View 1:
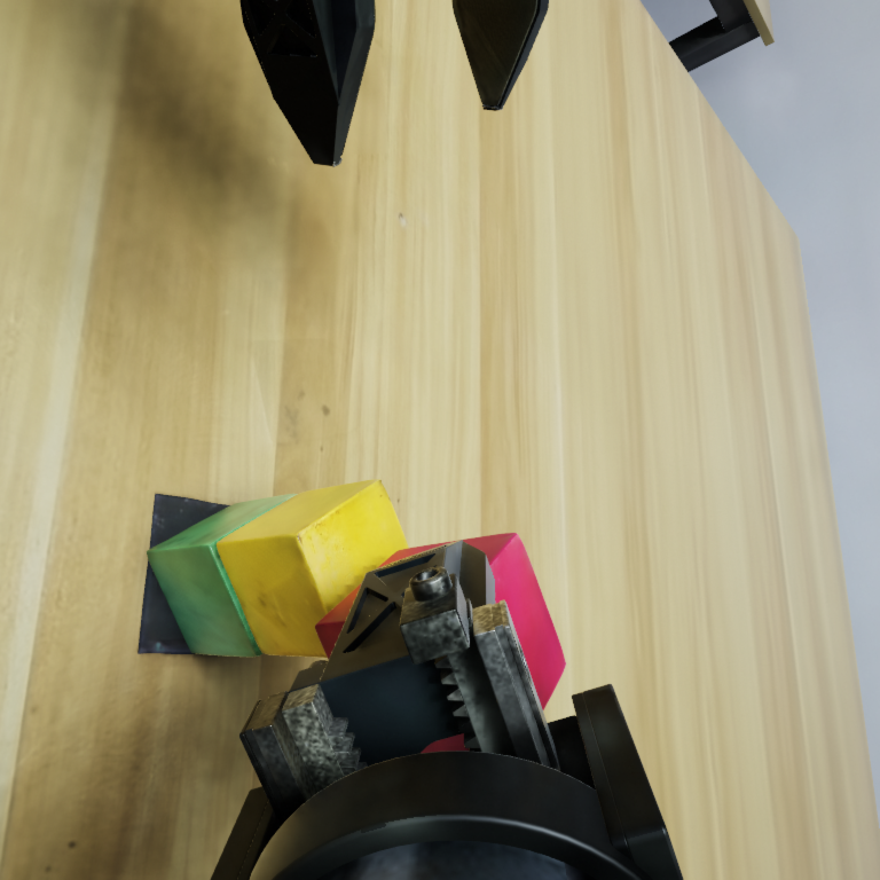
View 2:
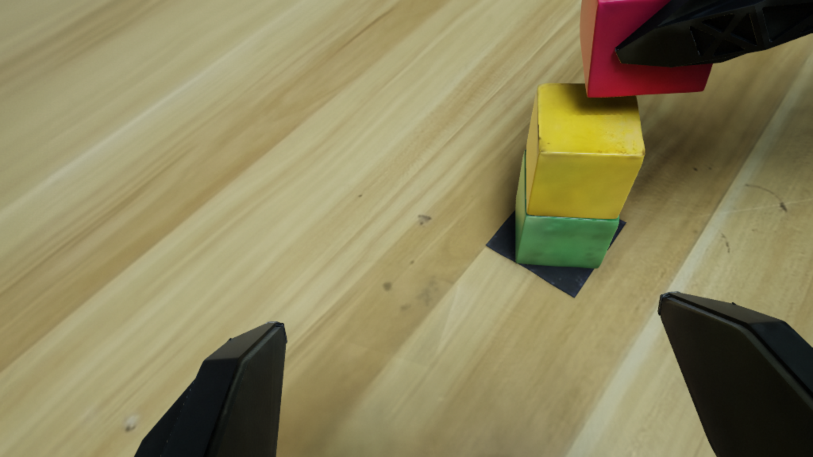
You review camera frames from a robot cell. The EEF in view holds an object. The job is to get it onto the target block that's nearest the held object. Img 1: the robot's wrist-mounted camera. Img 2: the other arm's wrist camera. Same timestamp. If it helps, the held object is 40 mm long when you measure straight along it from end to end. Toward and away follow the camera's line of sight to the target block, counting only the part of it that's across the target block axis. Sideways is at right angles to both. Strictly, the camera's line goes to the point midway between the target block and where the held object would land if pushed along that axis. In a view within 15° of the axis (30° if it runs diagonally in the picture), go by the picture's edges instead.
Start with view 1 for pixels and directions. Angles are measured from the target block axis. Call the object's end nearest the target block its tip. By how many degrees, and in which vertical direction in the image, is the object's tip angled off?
3° down
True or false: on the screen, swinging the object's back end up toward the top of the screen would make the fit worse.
True
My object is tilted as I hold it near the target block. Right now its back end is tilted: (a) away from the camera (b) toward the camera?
a
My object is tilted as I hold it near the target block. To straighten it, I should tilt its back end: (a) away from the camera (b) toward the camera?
b
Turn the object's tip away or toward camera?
away
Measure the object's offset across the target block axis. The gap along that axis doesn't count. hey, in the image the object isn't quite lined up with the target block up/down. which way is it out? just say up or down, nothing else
down
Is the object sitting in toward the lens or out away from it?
in
